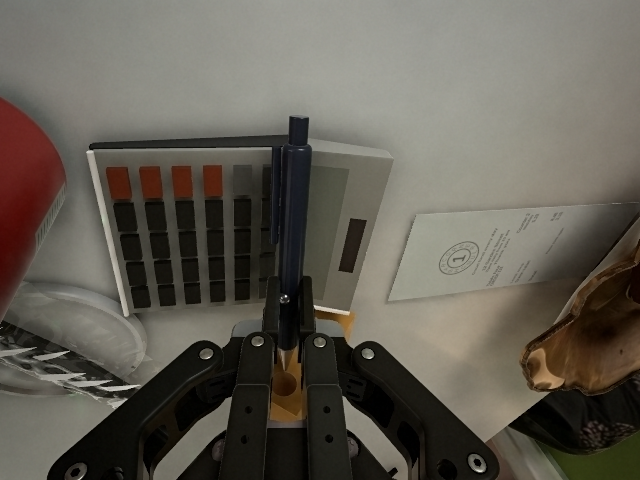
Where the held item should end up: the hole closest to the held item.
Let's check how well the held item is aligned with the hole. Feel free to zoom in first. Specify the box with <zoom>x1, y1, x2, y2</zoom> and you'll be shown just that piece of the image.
<zoom>220, 290, 350, 420</zoom>
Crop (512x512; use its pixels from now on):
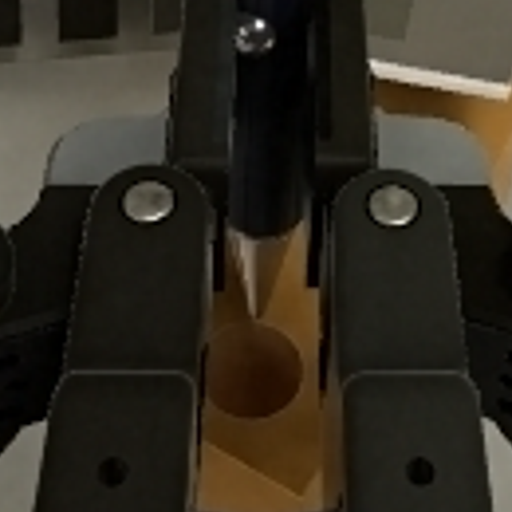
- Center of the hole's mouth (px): (251, 369)
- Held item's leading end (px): (256, 314)
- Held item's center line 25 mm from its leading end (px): (264, 180)
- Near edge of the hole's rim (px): (246, 419)
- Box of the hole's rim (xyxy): [199, 323, 302, 418]
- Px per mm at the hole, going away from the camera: 6.7
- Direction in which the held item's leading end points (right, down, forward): [-0.08, 0.89, 0.44]
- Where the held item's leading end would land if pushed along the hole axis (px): (256, 318)
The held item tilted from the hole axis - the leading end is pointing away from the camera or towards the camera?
Towards
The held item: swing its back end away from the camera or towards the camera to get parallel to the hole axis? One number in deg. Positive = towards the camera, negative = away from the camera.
11
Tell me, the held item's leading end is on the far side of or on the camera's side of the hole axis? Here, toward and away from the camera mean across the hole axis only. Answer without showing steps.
Far side
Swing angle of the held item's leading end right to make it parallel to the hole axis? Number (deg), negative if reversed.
-2
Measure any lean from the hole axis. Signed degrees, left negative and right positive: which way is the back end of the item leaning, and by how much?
-2°
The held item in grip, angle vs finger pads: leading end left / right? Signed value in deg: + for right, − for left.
0
